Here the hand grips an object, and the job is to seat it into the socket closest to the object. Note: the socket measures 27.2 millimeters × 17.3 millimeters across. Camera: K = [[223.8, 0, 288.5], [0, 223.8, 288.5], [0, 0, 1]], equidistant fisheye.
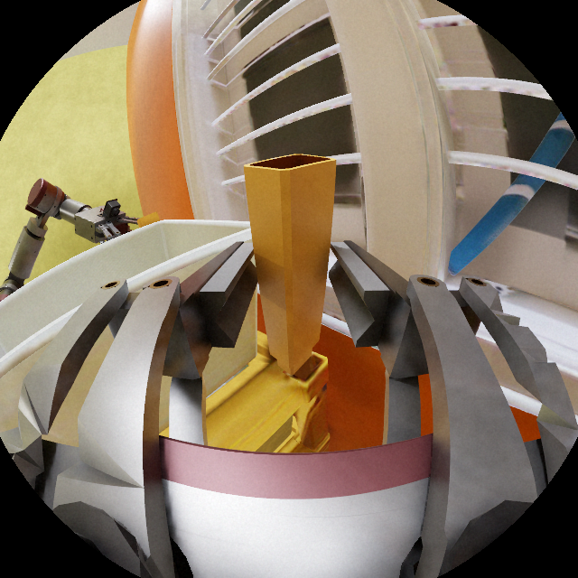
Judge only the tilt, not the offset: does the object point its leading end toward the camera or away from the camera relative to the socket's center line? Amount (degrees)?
16° away
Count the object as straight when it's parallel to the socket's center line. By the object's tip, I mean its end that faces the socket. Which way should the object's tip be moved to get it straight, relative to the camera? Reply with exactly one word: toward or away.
toward
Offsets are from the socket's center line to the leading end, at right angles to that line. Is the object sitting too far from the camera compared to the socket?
No
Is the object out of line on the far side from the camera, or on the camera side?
On the camera side, 6 mm.
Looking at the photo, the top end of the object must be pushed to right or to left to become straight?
left
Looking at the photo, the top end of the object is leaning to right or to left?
right
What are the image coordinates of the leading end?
x=295, y=358
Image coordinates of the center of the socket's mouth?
x=305, y=365
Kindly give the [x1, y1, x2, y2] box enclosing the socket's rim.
[287, 352, 322, 379]
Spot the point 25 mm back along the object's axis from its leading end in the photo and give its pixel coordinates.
x=294, y=341
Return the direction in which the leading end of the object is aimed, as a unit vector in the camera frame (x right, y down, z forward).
[0.02, 0.74, 0.67]
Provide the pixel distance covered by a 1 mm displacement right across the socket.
1.2
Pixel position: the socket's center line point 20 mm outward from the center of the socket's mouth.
x=302, y=348
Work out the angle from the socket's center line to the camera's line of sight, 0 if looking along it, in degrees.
44
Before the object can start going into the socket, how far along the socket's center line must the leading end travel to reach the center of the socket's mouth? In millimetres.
16 mm
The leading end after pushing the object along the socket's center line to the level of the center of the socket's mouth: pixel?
x=297, y=372
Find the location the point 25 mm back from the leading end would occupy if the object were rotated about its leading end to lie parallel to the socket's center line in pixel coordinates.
x=290, y=334
